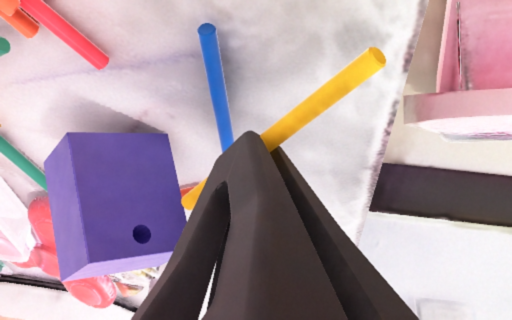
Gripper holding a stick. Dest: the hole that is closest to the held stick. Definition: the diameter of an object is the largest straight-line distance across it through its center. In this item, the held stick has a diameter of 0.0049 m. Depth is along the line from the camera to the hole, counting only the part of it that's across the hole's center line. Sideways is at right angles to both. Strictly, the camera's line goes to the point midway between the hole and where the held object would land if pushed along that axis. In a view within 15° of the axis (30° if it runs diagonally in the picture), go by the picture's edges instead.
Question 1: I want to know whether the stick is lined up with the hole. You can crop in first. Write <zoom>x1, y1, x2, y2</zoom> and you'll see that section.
<zoom>120, 170, 220, 270</zoom>
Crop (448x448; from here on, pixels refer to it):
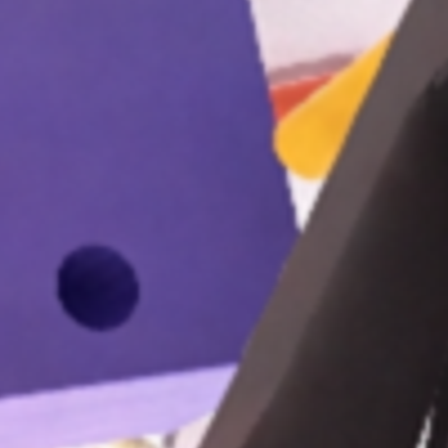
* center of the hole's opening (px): (98, 287)
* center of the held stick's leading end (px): (304, 149)
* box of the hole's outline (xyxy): [56, 244, 138, 330]
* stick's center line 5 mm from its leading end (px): (343, 119)
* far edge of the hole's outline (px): (131, 265)
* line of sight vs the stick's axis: 38.6°
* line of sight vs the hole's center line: 29.0°
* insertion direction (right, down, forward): [-0.58, 0.37, 0.73]
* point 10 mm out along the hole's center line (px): (162, 246)
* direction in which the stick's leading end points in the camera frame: [-0.59, 0.44, 0.68]
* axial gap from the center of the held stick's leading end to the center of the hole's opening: 19 mm
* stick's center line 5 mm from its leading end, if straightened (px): (342, 124)
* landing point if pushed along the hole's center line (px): (176, 231)

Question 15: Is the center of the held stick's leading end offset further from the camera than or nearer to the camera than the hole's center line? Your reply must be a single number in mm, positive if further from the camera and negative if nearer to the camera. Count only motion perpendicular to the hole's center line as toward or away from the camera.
8

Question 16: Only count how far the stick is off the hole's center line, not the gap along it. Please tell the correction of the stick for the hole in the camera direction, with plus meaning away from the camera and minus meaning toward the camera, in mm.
-8 mm
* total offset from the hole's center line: 8 mm
